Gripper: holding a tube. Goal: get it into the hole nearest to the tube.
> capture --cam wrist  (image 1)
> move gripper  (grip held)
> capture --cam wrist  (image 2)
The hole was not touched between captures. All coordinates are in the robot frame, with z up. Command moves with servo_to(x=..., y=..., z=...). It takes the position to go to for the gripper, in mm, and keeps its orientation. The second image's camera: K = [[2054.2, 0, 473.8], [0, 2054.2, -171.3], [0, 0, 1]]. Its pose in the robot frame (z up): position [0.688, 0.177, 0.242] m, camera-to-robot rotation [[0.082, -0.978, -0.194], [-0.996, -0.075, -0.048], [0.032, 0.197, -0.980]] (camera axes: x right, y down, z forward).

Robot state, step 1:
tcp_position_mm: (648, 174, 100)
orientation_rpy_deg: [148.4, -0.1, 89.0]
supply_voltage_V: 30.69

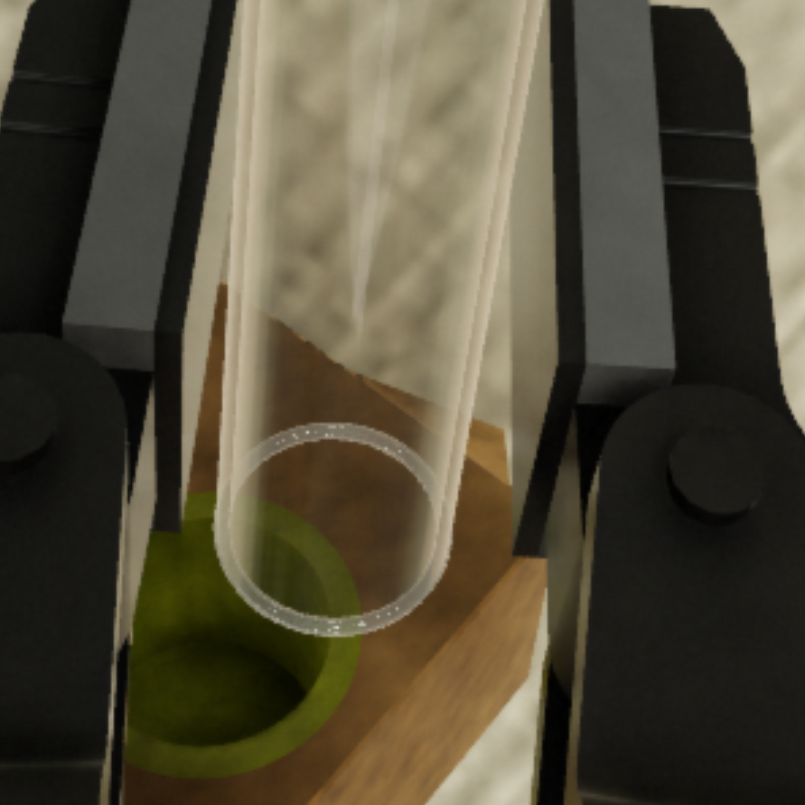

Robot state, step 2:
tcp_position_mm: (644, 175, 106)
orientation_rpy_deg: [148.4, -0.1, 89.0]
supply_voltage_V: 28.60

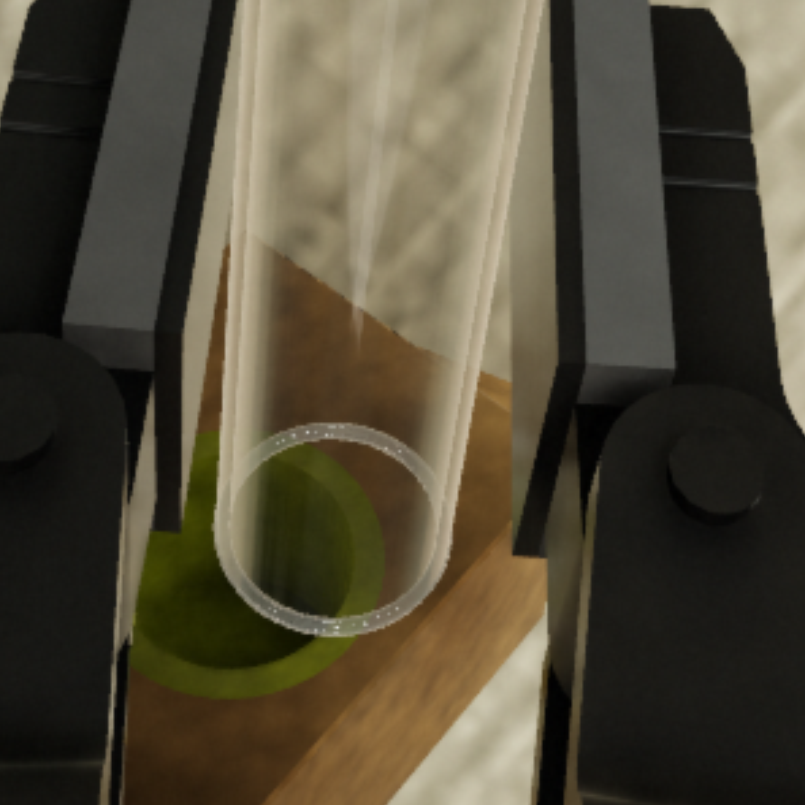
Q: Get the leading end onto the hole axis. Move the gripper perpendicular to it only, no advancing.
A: servo_to(x=645, y=183, z=104)
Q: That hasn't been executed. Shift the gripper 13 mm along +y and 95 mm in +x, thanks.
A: servo_to(x=739, y=188, z=106)
